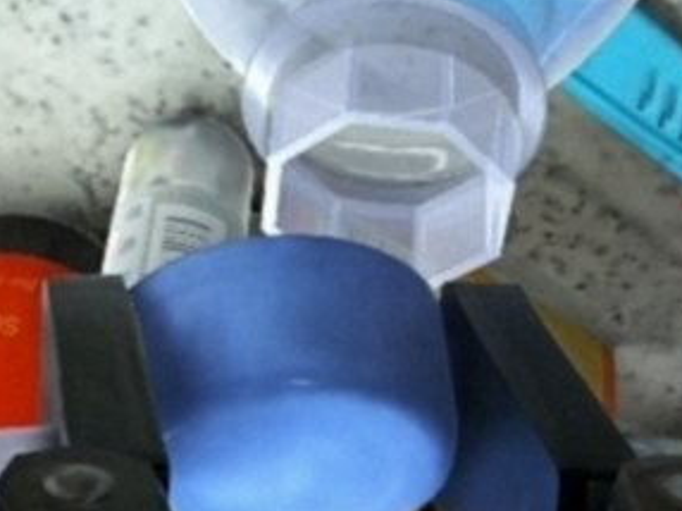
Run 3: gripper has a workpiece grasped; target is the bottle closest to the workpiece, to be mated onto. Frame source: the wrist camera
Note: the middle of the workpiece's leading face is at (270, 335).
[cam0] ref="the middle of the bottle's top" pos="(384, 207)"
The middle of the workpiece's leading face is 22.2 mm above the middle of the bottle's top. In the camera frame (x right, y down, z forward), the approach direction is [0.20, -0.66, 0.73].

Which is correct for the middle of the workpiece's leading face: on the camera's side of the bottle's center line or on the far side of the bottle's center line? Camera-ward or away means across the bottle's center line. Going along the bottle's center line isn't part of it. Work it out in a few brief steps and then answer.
Leading end at (270, 335), bottle at (384, 207)
Gap along the axis ≈ 22.2 mm
Pushed straight on, it lands at (289, 177)
Its miss has a component of 21.1 px towards the camera
Scale that way ≈ 7.02 px/mm
Offset = 21.1 / 7.02 = 3.0 mm
Answer: camera's side
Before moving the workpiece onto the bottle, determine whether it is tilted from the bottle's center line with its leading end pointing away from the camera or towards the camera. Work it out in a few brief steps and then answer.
If it were straight, the workpiece would be seen about 48° from end-on
It's seen about 56° from end-on
Its tail end leans 56 - 48 = 8° away from the camera, so its leading end points towards the camera
Answer: towards
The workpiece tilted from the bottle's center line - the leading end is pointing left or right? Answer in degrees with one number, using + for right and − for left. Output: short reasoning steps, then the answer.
Leading end at (270, 335)
10 mm back along its center line: (281, 425)
If it were straight, that would be at (260, 416)
The difference has a component of 21.4 px right
At about 11.09 px/mm, that's 21.4 / 11.09 = 1.9 mm
Its tail end leans asin(1.9 / 10) = 11° that way, so its leading end points left
Answer: -11
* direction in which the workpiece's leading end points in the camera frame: [0.00, -0.75, 0.66]
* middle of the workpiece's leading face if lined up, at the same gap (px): (374, 368)
